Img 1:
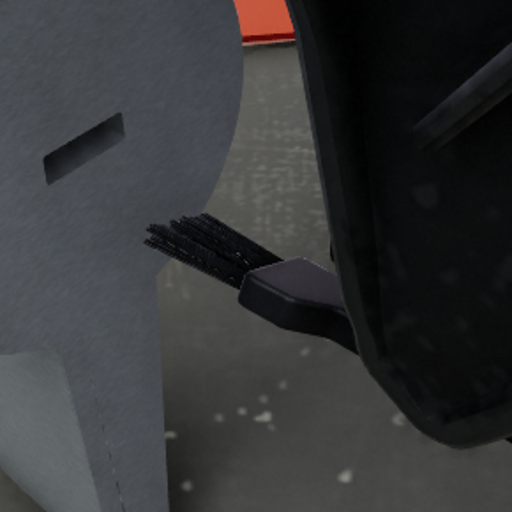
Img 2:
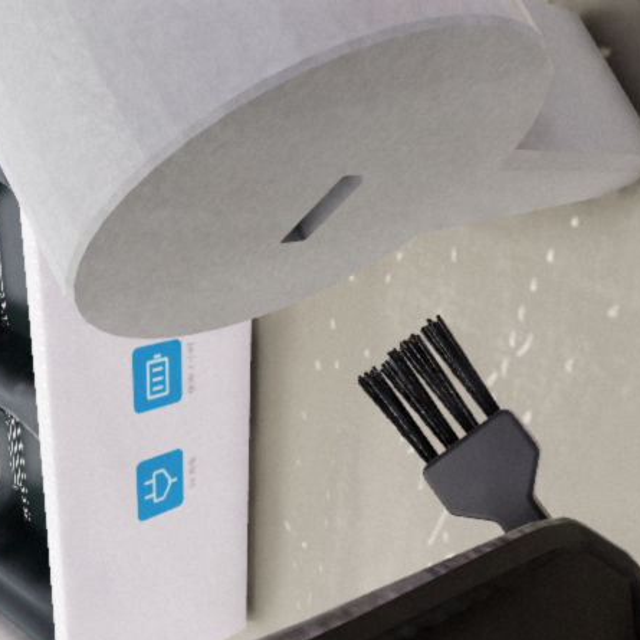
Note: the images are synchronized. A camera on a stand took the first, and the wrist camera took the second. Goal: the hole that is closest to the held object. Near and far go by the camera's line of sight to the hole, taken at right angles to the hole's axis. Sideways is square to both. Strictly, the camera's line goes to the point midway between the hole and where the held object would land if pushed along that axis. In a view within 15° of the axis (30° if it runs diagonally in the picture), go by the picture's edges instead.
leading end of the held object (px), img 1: (171, 225)
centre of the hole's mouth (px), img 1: (84, 148)
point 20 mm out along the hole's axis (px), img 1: (203, 216)
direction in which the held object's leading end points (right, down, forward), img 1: [-0.70, -0.37, 0.61]
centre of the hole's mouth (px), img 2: (323, 210)
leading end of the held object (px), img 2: (395, 344)
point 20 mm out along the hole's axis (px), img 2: (408, 367)
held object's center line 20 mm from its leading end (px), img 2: (503, 490)
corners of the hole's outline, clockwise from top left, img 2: (342, 175), (370, 174), (306, 240), (278, 244)
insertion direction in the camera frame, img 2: [-0.47, -0.88, 0.11]
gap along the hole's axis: 16.6 mm
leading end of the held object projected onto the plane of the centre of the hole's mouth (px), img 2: (327, 217)
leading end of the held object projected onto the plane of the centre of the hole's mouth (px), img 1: (76, 167)

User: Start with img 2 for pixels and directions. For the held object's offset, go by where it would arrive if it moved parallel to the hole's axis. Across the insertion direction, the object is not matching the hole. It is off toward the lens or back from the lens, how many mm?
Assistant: Back from the lens, 2.7 mm.

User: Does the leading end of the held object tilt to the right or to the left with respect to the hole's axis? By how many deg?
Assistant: left, 8 degrees

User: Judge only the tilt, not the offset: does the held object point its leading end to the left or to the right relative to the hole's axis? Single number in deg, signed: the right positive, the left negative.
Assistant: -8

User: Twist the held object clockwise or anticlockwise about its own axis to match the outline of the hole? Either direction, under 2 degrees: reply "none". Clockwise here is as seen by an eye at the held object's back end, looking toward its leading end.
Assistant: anticlockwise

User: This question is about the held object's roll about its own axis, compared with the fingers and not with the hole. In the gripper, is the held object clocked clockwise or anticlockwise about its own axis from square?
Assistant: clockwise
